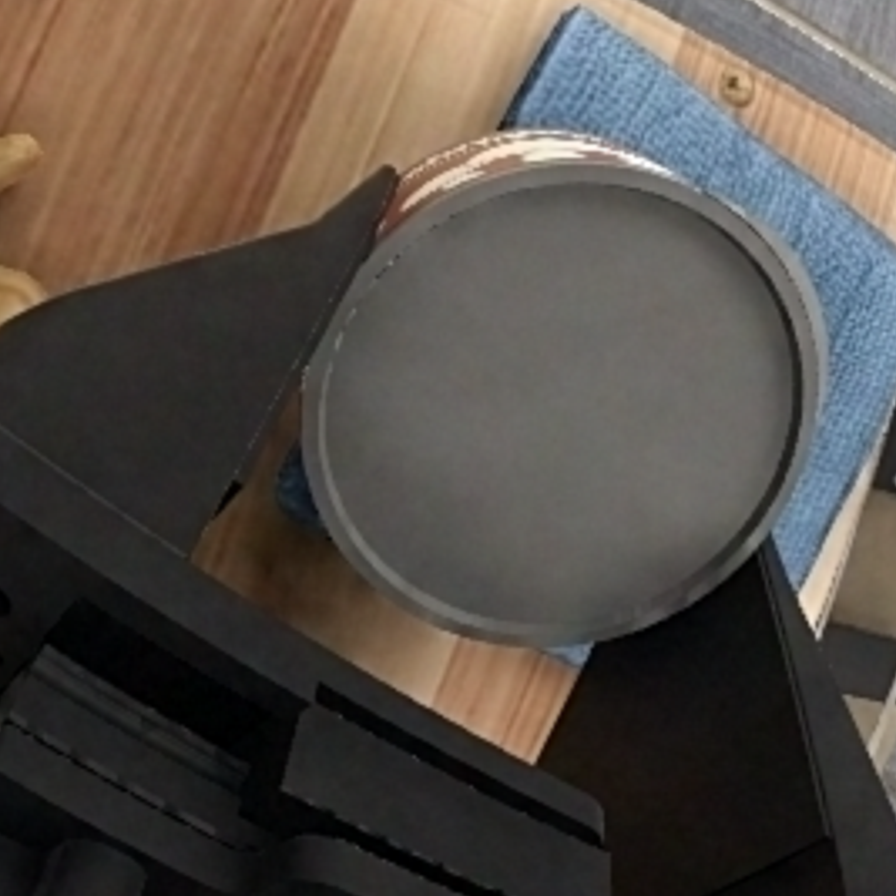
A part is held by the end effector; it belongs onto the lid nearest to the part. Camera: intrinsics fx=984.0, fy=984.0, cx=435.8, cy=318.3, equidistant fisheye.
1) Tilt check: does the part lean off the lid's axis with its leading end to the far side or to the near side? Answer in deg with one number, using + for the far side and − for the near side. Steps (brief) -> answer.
Leading end at (532, 347)
30 mm back along its center line: (570, 430)
If it were straight, that would be at (621, 363)
The difference has a component of 32.0 px to the near side
At about 7.47 px/mm, that's 32.0 / 7.47 = 4.3 mm
Its rear end leans asin(4.3 / 30) = 8° that way, so its leading end points to the far side
=> 8

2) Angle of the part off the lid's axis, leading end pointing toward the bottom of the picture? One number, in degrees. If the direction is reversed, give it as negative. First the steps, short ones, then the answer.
Leading end at (532, 347)
30 mm back along its center line: (570, 430)
If it were straight, that would be at (621, 363)
The difference has a component of 75.0 px toward the bottom of the picture
At about 8.3 px/mm, that's 75.0 / 8.3 = 9.0 mm
Its rear end leans asin(9.0 / 30) = 17° that way, so its leading end points toward the top of the picture
=> -17

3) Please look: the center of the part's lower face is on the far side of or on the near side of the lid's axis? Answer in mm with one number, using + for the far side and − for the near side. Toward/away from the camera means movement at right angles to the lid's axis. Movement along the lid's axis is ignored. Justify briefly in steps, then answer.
Leading end at (532, 347), lid at (692, 372)
Gap along the axis ≈ 12.9 mm
Pushed straight on, it lands at (504, 341)
Its miss has a component of 190.5 px to the near side
Scale that way ≈ 5.37 px/mm
Offset = 190.5 / 5.37 = 35.5 mm
=> -35.5

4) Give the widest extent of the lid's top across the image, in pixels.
355

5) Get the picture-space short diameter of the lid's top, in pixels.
303

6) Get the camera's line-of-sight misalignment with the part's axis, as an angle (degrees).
22

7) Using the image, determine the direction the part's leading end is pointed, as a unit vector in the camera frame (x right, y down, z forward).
[-0.06, -0.31, 0.95]

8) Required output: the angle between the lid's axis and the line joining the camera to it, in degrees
31

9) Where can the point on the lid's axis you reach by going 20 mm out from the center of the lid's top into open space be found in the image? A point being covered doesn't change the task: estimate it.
(755, 383)
